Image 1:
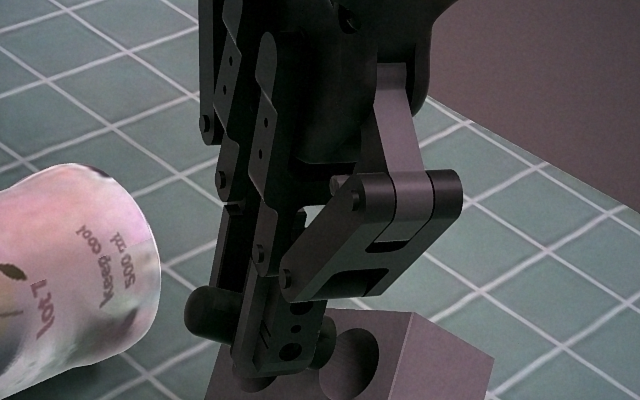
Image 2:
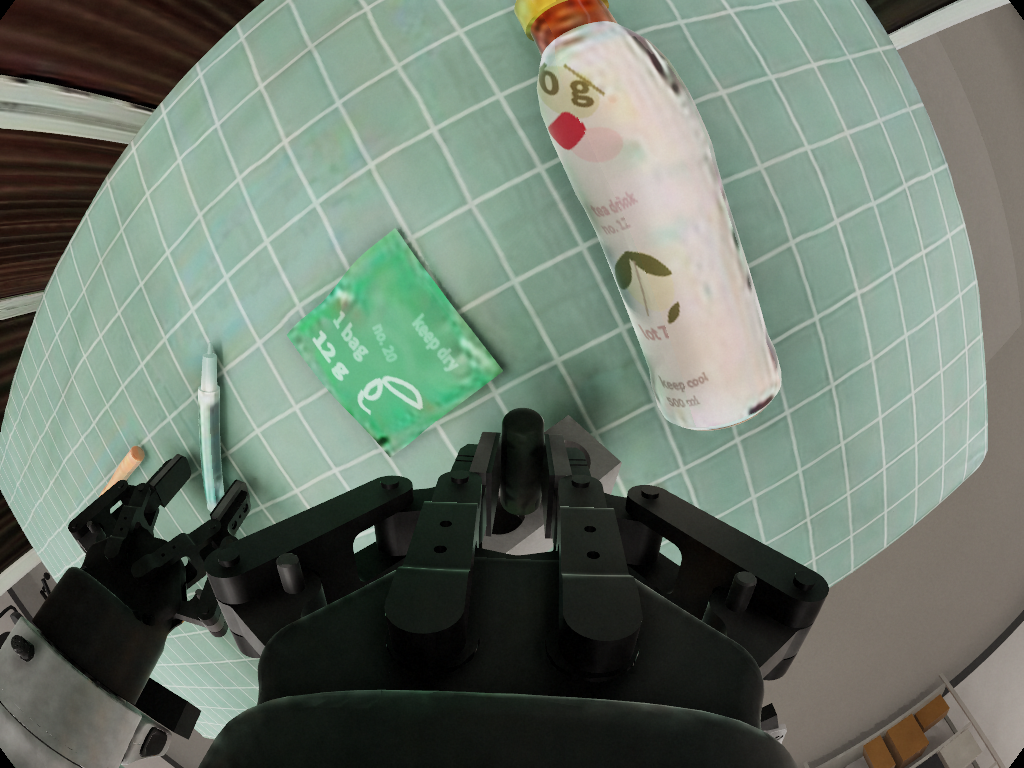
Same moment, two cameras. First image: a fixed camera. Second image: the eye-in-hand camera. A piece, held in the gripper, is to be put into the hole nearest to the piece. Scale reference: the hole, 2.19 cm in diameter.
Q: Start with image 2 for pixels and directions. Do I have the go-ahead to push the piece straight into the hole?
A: No. Swing the piece's rear end 3° left and 12° toward the camera, pivoting on its leading end. Move the piece 8.9 mm left. Then slide it straight in.
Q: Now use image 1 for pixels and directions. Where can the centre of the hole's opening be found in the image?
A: [348, 364]
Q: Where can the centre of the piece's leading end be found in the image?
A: [318, 342]
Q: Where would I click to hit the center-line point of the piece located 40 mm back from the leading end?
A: [203, 310]
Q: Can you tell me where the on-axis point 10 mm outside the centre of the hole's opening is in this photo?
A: [325, 352]
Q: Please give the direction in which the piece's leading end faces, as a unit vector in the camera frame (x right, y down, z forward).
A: [0.78, 0.26, 0.57]
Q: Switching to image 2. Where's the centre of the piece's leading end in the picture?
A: [520, 499]
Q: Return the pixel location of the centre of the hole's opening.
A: [499, 509]
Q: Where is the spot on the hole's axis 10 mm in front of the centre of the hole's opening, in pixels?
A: [497, 499]
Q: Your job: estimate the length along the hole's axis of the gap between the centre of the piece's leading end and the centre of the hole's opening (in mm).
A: 6.0 mm
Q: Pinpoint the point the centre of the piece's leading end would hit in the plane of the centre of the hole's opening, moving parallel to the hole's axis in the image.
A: [520, 505]
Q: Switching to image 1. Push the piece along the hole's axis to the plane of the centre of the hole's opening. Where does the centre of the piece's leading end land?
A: [332, 349]
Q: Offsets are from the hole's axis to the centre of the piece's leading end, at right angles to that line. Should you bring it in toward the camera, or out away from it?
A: In toward the camera
